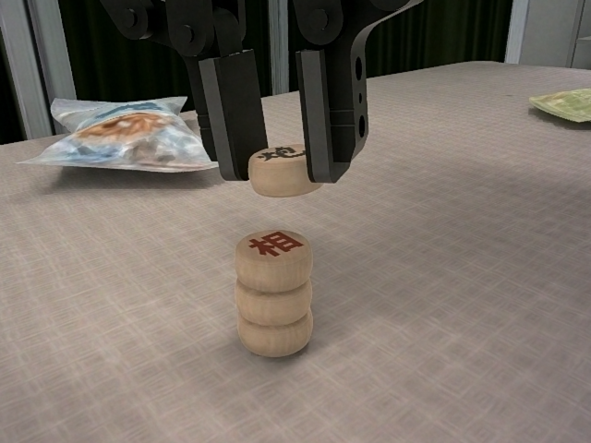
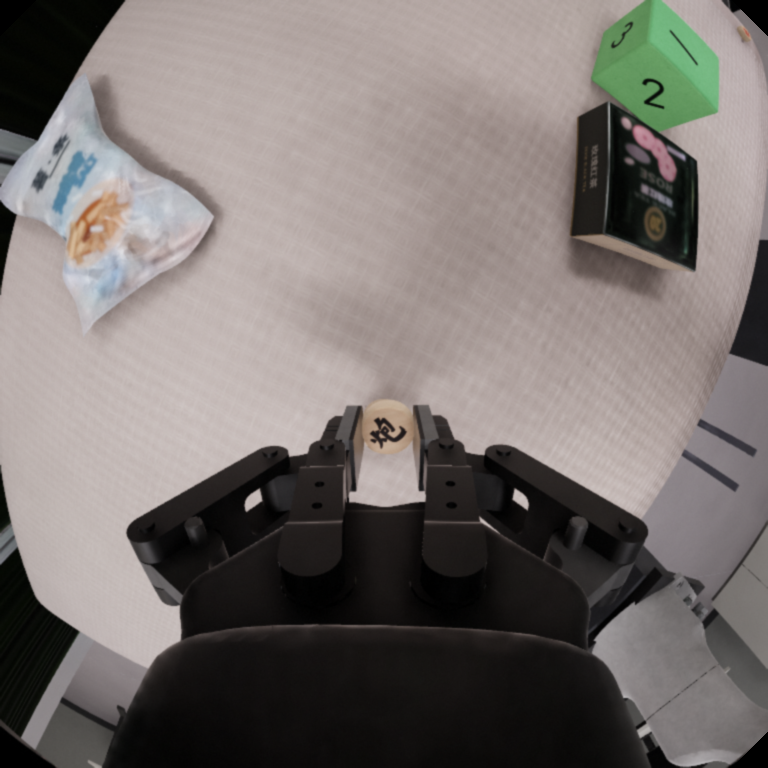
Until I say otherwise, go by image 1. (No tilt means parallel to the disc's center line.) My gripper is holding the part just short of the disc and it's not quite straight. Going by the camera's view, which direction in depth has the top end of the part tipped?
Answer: Away from the camera
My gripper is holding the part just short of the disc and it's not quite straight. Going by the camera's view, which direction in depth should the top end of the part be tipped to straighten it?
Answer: Toward the camera
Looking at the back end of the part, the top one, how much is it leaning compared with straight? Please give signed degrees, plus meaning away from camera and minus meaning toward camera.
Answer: +1.8°
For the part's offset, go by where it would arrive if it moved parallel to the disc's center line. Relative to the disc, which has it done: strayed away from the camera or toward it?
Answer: away
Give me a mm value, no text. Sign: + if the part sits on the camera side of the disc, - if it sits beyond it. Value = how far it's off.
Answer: -11.9
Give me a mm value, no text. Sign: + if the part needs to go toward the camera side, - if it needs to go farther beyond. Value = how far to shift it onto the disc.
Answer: 11.9
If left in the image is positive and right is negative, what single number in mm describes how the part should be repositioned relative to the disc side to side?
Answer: +5.7 mm
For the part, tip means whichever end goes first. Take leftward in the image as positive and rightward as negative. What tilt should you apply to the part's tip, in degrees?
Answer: 5.5°
